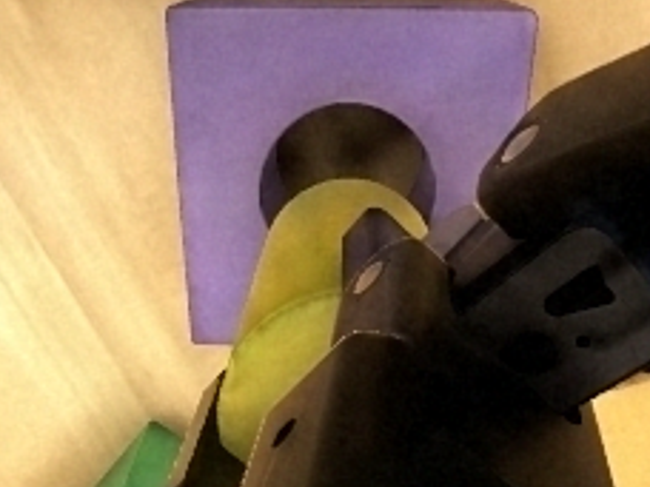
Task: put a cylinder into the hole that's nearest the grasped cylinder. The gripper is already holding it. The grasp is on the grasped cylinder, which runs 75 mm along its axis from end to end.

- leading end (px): [348, 264]
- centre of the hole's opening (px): [347, 194]
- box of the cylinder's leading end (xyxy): [263, 178, 433, 342]
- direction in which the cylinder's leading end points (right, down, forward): [0.02, -0.42, 0.91]
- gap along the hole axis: 6 mm
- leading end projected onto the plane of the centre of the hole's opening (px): [348, 255]

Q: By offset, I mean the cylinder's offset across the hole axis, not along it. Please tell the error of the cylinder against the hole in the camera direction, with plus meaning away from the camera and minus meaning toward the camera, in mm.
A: +14 mm

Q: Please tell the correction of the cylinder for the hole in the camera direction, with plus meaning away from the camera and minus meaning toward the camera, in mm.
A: -14 mm

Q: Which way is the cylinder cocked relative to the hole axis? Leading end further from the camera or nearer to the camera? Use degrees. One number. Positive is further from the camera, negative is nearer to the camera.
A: +4

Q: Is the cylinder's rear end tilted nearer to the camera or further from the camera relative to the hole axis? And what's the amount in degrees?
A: 4 degrees nearer
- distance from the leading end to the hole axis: 14 mm
